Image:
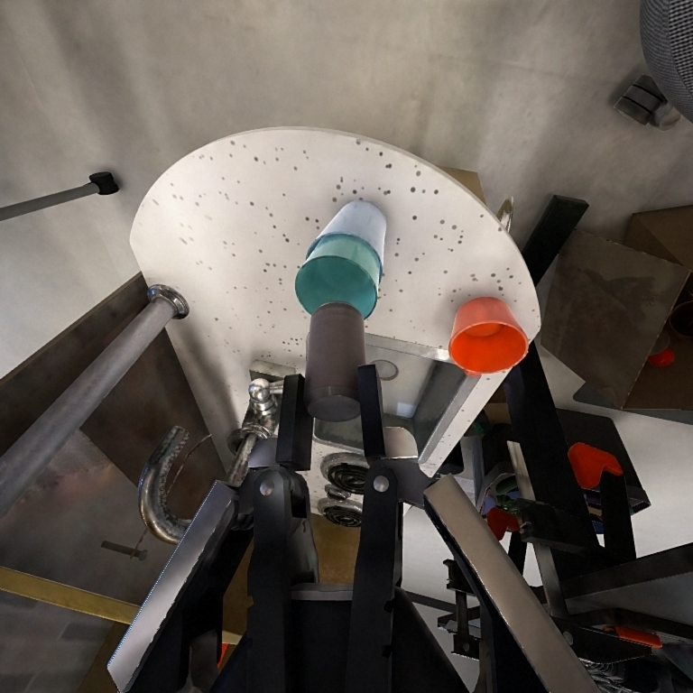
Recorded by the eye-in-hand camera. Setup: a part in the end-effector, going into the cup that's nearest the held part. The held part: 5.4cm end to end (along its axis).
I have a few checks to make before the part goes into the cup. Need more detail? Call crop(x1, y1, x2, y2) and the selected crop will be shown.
crop(180, 200, 420, 440)
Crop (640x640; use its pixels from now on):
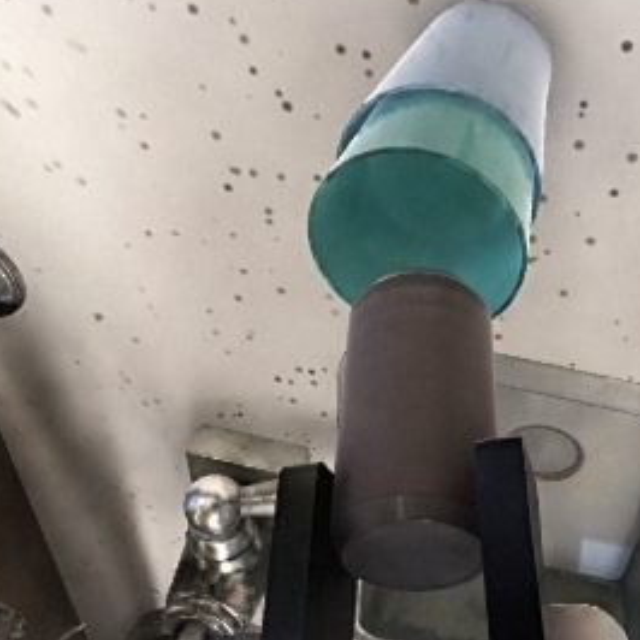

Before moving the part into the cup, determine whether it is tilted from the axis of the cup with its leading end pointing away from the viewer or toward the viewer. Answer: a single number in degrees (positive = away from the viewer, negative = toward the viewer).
-2

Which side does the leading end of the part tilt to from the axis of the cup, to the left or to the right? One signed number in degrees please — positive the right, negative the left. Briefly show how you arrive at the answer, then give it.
Leading end at (420, 312)
50 mm back along its center line: (415, 537)
If it were straight, that would be at (350, 513)
The difference has a component of 70.8 px to the right
At about 6.32 px/mm, that's 70.8 / 6.32 = 11.2 mm
Its back end leans asin(11.2 / 50) = 13° that way, so its leading end points to the left
So: -13
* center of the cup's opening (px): (415, 249)
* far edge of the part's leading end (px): (404, 352)
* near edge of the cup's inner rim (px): (446, 160)
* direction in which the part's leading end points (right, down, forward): [0.00, -0.78, 0.63]
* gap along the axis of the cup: 19.4 mm
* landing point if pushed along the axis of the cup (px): (441, 254)
